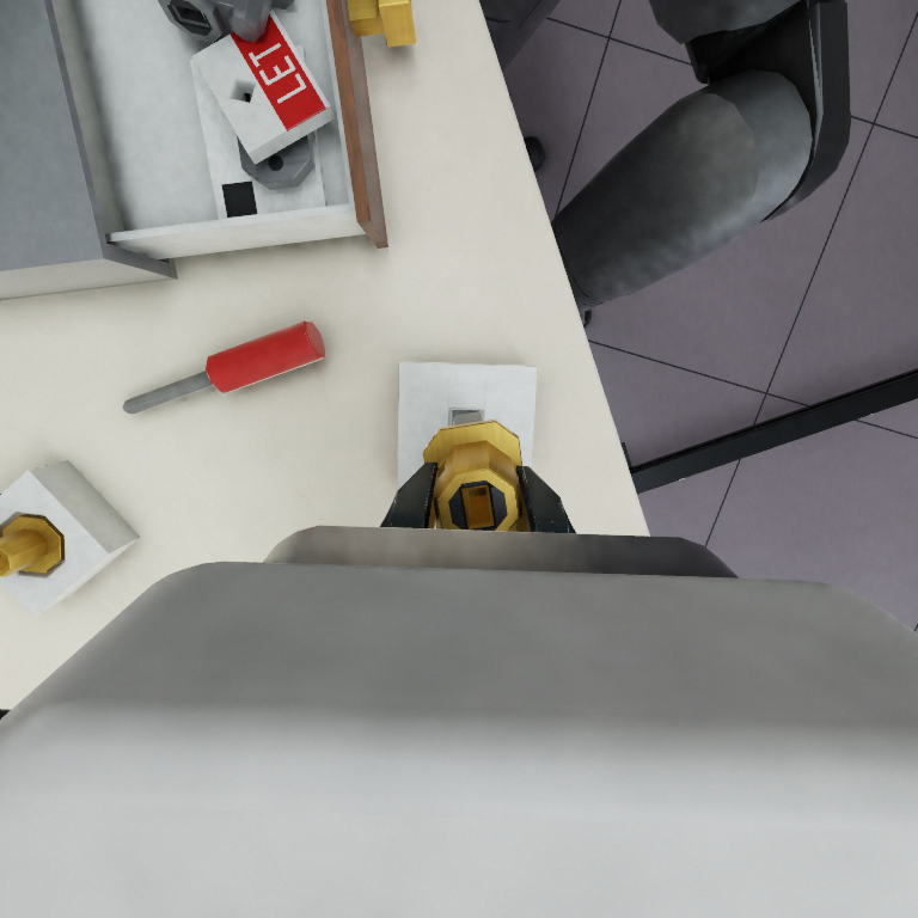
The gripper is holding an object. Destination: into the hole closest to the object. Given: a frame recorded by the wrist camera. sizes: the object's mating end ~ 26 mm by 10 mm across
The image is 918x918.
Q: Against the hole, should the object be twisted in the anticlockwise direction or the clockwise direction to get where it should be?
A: clockwise
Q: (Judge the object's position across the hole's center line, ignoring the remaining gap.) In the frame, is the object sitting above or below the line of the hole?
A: Above
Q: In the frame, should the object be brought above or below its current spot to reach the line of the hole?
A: Below
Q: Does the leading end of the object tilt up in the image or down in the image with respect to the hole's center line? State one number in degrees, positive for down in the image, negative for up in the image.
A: -5.2
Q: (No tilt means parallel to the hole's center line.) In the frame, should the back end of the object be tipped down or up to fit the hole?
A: up
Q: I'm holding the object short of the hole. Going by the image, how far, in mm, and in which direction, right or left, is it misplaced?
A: 2.7 mm, right
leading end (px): [473, 448]
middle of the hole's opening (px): [465, 445]
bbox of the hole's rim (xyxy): [447, 408, 483, 480]
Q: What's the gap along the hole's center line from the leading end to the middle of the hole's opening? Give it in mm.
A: Unclear when looking along the axis: probably 19 to 42 mm. A look from the side would help.
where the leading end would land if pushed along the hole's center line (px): [471, 435]
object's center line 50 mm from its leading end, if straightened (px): [476, 481]
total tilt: 5.2°
